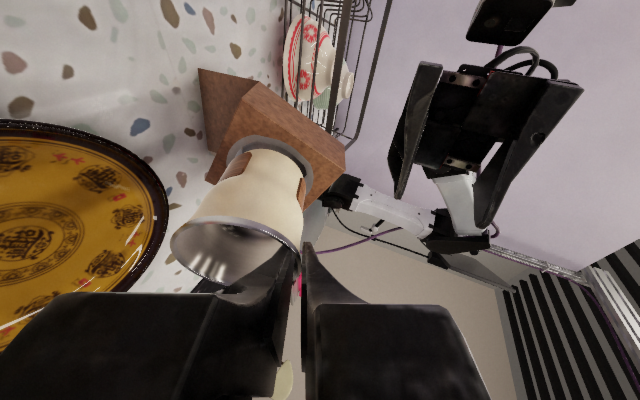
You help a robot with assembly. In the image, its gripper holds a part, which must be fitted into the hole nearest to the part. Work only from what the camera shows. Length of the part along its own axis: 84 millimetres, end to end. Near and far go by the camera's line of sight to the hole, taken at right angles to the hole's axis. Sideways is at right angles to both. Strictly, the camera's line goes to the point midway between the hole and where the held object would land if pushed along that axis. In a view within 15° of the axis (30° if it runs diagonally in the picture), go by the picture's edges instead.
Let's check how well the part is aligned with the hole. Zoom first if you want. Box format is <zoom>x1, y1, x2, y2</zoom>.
<zoom>170, 100, 400, 330</zoom>
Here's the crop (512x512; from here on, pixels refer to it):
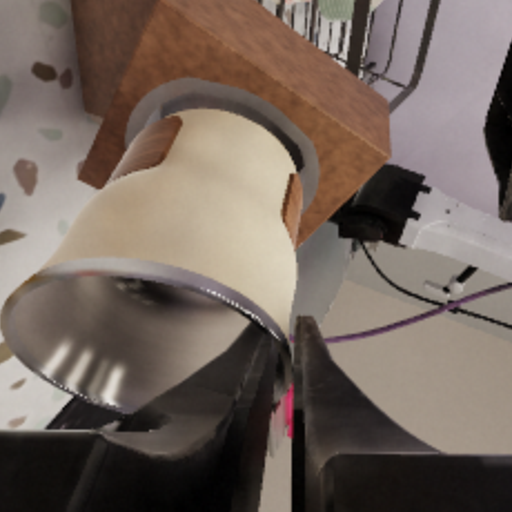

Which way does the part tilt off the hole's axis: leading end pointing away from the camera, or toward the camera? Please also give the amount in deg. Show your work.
Leading end at [220, 177]
50 mm back along its center line: [186, 270]
If it were straight, that would be at [183, 268]
The difference has a component of 0.5 px away from the camera
At about 1.9 px/mm, that's 0.5 / 1.9 = 0.3 mm
Its rear end leans asin(0.3 / 50) = 0° that way
Final answer: 0°

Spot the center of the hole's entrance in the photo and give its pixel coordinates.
[223, 167]

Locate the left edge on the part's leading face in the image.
[141, 146]

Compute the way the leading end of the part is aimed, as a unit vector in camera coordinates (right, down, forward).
[0.05, -0.68, 0.73]

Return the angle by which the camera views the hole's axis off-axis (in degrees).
39

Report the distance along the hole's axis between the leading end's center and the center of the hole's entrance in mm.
11.7 mm

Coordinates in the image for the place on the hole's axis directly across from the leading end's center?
[217, 184]
